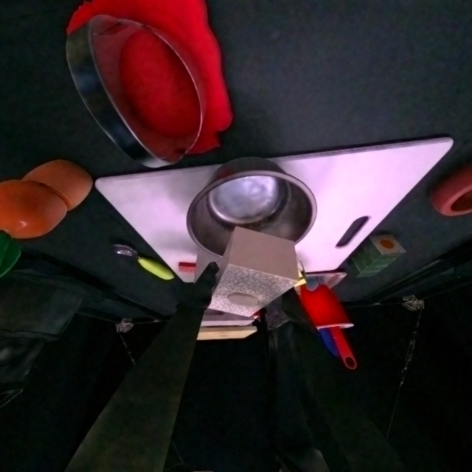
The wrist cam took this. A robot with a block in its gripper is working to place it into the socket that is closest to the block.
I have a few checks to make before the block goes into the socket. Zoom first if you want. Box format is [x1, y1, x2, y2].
[160, 220, 310, 370]
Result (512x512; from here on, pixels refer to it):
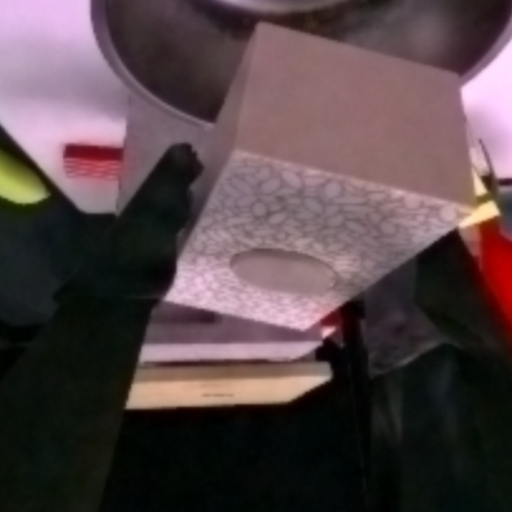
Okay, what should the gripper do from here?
Turn the block 11 degrees counterclockwise, as seen from its tail end. Move the block 0.0064 m left and 0.0173 m up in the image. Then guide it straight in.
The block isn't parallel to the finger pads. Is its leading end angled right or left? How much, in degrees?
right, 3 degrees
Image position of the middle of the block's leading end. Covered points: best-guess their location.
[240, 264]
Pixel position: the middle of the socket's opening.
[177, 290]
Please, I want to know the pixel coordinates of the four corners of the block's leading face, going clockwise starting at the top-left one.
[181, 204], [311, 234], [304, 331], [157, 299]
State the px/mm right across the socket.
2.6
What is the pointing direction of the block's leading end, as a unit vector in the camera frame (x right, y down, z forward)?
[-0.23, 0.61, 0.75]
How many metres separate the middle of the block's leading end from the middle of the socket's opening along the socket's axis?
Can't tell exactly at this size: about 0.0810 to 0.1040 m. A closer look would settle it.
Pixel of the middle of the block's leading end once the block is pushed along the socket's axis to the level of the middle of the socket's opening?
[190, 341]
